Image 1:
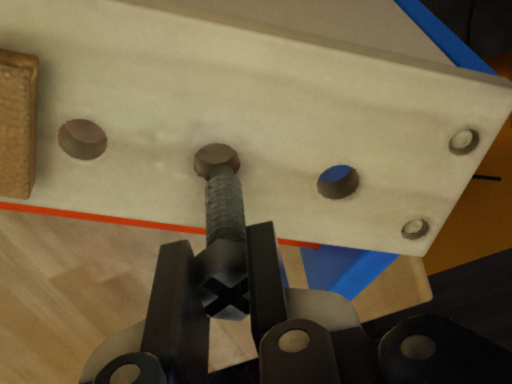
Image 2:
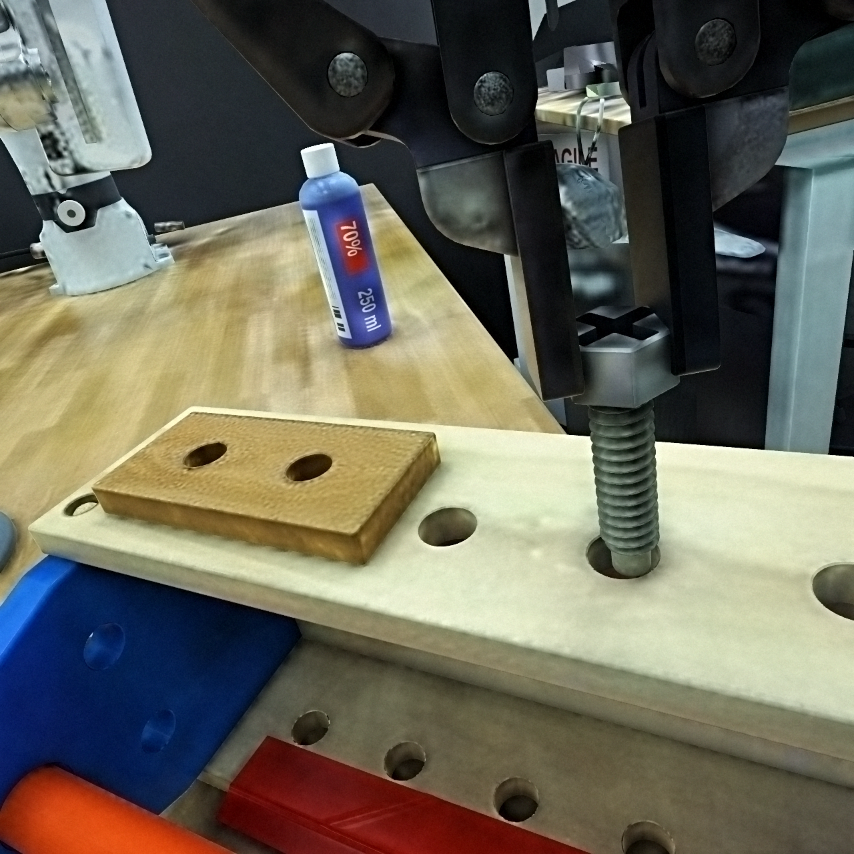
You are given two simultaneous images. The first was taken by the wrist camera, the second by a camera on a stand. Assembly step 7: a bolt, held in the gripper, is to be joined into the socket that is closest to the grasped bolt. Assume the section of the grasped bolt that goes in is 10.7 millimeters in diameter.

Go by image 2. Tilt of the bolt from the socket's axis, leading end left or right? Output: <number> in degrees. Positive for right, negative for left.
+1

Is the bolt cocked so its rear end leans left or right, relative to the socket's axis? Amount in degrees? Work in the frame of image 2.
left, 1°

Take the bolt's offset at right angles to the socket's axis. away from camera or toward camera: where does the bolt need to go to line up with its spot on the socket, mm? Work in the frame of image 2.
away from camera, 4 mm

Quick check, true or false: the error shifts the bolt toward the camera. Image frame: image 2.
True

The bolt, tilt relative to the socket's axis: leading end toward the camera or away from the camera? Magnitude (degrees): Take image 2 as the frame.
toward, 1°

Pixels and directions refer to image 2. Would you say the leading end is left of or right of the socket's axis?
right
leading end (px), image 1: (222,173)
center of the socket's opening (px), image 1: (216,163)
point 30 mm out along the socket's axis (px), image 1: (221,226)
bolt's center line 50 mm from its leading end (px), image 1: (230,292)
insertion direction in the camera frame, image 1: [-0.10, -0.60, 0.79]
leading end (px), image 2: (631,564)
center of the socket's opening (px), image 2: (622,553)
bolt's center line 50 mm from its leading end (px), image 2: (614,332)
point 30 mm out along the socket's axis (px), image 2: (614,428)
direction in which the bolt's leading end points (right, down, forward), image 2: [0.20, 0.85, 0.48]
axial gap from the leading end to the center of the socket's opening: 0 mm
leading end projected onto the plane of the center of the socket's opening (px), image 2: (631,566)
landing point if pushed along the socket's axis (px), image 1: (222,172)

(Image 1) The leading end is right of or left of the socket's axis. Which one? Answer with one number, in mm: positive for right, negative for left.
+2

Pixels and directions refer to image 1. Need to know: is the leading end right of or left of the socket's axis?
right

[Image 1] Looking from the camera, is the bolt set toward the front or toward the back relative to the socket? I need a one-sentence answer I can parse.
It is set toward the back.
